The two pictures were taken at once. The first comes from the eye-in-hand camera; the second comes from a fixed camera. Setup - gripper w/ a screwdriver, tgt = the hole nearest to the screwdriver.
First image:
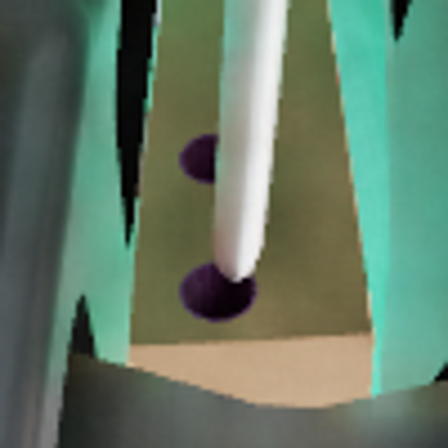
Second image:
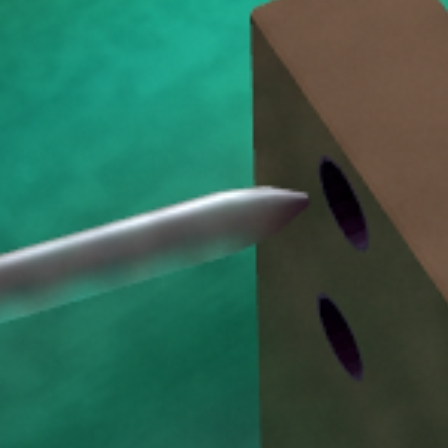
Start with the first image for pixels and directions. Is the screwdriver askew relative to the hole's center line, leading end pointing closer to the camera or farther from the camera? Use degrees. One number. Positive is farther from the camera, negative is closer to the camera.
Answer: 7

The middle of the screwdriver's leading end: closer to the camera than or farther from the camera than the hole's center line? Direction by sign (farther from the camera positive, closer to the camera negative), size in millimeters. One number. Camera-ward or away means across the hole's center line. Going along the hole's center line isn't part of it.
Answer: 0

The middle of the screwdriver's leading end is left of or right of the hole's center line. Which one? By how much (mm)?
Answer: 2 mm right

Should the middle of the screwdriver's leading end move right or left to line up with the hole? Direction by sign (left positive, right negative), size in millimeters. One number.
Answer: 2
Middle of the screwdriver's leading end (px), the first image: (234, 277)
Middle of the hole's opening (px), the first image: (218, 291)
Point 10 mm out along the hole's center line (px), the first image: (215, 239)
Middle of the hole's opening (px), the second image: (343, 203)
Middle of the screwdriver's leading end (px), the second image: (306, 199)
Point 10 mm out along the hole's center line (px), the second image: (246, 247)
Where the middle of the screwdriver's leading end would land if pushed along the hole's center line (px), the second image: (332, 187)
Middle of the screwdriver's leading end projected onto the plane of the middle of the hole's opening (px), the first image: (235, 291)

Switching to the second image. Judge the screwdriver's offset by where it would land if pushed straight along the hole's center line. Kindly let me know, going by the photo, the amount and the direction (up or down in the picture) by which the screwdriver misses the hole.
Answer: Up, 2 mm

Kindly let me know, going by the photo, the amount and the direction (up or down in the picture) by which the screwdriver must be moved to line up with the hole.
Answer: Down, 2 mm

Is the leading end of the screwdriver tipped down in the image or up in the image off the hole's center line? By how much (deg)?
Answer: 8 degrees down

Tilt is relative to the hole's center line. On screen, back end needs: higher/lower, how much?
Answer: Lower, 8°
